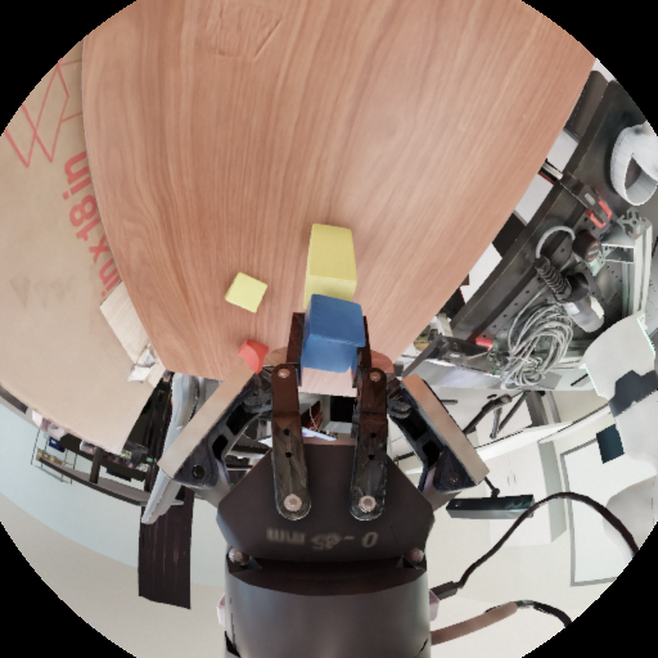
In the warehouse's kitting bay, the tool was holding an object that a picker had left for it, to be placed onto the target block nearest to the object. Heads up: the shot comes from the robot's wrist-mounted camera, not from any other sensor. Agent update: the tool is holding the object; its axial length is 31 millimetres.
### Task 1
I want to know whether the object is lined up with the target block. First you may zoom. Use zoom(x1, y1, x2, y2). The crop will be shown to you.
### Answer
zoom(260, 240, 390, 370)
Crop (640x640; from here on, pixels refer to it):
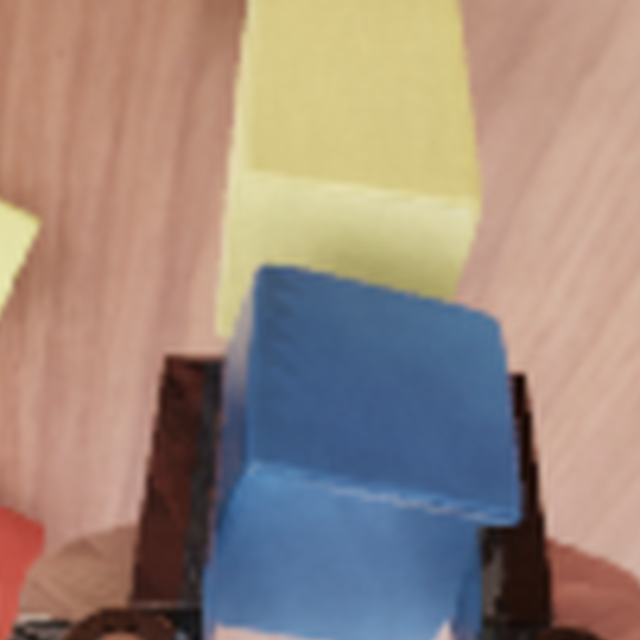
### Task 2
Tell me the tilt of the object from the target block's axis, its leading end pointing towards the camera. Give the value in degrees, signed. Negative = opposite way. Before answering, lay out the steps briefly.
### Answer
Leading end at [345, 367]
30 mm back along its center line: [344, 569]
If it were straight, that would be at [345, 578]
The difference has a component of 8.4 px nearer to the camera
At about 4.73 px/mm, that's 8.4 / 4.73 = 1.8 mm
Its rear end leans asin(1.8 / 30) = 3° that way, so its leading end points further from the camera
Answer: -3
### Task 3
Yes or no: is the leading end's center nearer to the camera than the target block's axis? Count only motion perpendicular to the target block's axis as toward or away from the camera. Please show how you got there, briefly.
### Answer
Leading end at [345, 367], target block at [342, 280]
Gap along the axis ≈ 7.8 mm
Pushed straight on, it lands at [344, 320]
Its miss has a component of 39.9 px further from the camera
Scale that way ≈ 5.47 px/mm
Offset = 39.9 / 5.47 = 7.3 mm
Answer: no
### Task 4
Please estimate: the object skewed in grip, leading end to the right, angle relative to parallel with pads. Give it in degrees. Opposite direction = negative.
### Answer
0
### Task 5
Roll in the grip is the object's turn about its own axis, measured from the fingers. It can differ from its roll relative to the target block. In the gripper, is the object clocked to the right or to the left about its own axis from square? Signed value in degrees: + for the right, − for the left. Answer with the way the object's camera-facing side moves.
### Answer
14
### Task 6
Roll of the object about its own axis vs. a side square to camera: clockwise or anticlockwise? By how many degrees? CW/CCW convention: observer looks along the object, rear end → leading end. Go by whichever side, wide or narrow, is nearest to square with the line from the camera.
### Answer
clockwise, 18°
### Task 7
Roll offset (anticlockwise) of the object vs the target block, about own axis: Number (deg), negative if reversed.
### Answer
-8
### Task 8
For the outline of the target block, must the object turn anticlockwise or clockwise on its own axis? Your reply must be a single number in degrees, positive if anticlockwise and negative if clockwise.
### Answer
8
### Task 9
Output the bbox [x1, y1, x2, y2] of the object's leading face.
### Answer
[198, 251, 505, 464]
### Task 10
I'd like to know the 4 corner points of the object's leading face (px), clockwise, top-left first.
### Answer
[258, 251], [505, 310], [417, 464], [198, 420]
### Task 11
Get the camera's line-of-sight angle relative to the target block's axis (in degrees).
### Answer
46°
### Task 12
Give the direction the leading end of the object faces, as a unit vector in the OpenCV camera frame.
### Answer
[0.00, -0.76, 0.65]
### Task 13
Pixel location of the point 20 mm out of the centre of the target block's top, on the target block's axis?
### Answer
[342, 408]
